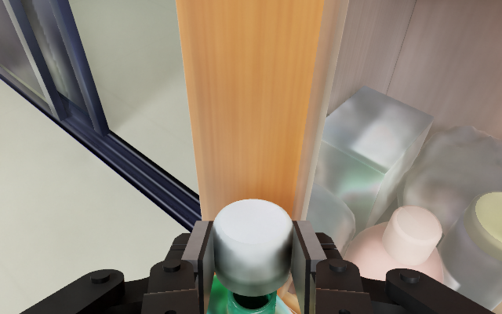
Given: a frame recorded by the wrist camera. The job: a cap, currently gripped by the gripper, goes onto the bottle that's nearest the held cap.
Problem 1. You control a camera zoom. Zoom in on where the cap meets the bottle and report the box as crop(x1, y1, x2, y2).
crop(160, 174, 300, 314)
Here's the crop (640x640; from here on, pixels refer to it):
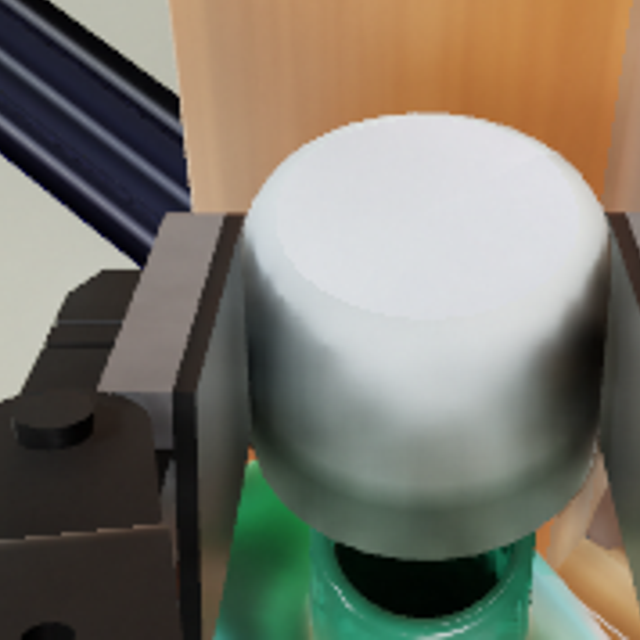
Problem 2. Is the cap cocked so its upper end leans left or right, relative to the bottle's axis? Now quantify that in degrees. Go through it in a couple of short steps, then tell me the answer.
Bottom at (424, 417)
20 mm back along its center line: (426, 247)
If it were straight, that would be at (429, 293)
The difference has a component of 4.8 px left
At about 12.12 px/mm, that's 4.8 / 12.12 = 0.4 mm
Its upper end leans asin(0.4 / 20) = 1° that way, so its bottom points right
Answer: 1° left
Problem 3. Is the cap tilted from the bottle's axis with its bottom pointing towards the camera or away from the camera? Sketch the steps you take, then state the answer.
If it were straight, the cap would be seen about 29° from end-on
It's seen about 43° from end-on
Its upper end leans 43 - 29 = 14° away from the camera, so its bottom points towards the camera
Answer: towards
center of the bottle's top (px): (423, 528)
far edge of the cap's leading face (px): (430, 296)
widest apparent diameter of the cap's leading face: 347 px
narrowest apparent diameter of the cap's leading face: 262 px
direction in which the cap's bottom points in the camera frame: [-0.01, 0.85, 0.52]
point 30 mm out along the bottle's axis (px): (430, 367)
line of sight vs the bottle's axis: 26°
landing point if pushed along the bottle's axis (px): (420, 527)
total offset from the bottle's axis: 0.3 mm
